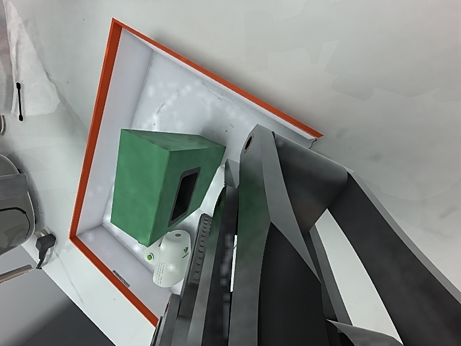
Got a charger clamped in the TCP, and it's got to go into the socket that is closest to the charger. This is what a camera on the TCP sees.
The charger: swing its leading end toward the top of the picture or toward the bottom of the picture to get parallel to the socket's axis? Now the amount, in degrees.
Down, 6°

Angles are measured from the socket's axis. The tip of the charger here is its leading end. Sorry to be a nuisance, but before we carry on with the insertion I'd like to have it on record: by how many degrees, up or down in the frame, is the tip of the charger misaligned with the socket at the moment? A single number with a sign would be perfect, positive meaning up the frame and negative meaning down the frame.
+6°

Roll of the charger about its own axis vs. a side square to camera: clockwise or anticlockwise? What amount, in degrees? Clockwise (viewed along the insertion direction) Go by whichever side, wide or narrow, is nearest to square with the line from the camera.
Anticlockwise, 26°

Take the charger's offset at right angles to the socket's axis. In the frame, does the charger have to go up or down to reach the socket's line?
It has to go down in the frame.

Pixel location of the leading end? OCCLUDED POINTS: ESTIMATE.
(214, 185)

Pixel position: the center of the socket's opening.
(184, 196)

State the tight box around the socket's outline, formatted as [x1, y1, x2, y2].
[170, 171, 198, 222]

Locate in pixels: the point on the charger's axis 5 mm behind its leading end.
(219, 188)

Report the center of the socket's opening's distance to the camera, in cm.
13.7 cm

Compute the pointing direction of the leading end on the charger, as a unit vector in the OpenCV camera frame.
[-0.84, -0.49, 0.22]

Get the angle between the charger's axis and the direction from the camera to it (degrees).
74°

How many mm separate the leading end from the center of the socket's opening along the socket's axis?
20 mm

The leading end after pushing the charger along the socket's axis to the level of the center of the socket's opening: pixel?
(194, 175)
